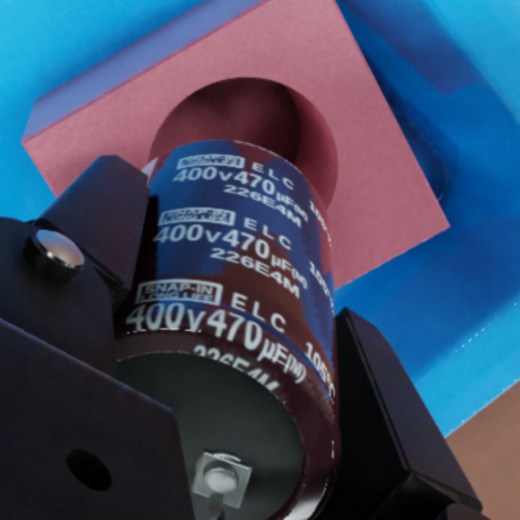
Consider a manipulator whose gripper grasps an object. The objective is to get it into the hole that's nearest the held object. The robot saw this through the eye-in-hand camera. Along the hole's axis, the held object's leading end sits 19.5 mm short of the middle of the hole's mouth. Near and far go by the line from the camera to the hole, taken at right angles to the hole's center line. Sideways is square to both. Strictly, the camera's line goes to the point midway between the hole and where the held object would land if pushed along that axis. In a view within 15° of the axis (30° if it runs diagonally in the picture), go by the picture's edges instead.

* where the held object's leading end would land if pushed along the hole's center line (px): [205, 197]
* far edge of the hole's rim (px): [285, 251]
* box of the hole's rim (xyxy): [147, 77, 338, 263]
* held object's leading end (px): [222, 235]
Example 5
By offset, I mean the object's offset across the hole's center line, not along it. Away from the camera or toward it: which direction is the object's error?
Away from the camera.
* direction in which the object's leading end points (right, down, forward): [0.18, -0.40, 0.90]
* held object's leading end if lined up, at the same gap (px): [265, 206]
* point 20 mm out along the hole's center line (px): [266, 207]
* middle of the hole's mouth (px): [243, 172]
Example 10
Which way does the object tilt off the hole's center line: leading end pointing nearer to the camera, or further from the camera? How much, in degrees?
nearer, 2 degrees
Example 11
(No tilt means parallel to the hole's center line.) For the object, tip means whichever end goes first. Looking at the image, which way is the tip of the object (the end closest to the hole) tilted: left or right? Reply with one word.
right
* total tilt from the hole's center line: 16 degrees
